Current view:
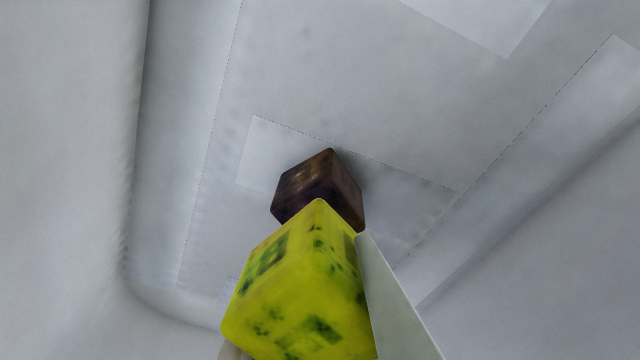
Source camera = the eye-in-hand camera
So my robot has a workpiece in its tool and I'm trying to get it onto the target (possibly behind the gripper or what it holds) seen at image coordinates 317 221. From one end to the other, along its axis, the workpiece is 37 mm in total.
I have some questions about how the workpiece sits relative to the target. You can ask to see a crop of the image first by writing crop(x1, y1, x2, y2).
crop(90, 0, 450, 360)
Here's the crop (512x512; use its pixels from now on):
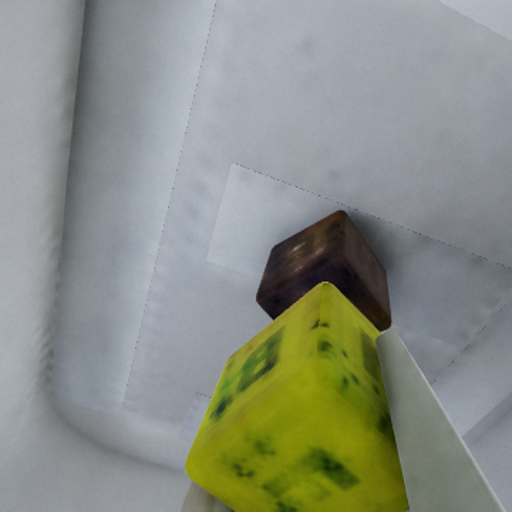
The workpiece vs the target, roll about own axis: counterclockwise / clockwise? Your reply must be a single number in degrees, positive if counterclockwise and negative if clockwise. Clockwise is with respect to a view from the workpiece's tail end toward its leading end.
9.6
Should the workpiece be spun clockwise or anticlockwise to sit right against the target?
clockwise
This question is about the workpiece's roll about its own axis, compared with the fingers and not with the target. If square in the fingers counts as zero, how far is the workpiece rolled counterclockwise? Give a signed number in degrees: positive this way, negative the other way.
12.1
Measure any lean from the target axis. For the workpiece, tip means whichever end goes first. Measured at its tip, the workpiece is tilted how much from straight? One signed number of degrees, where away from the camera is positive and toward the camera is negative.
+10.9°
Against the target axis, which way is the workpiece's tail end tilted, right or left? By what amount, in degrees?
right, 1.1°
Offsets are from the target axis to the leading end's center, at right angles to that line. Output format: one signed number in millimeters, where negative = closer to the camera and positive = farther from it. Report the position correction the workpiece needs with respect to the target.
12.0
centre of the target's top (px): (324, 315)
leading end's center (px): (321, 361)
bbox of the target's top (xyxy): [253, 257, 393, 363]
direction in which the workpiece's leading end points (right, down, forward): [0.02, -0.37, 0.93]
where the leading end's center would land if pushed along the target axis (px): (328, 288)
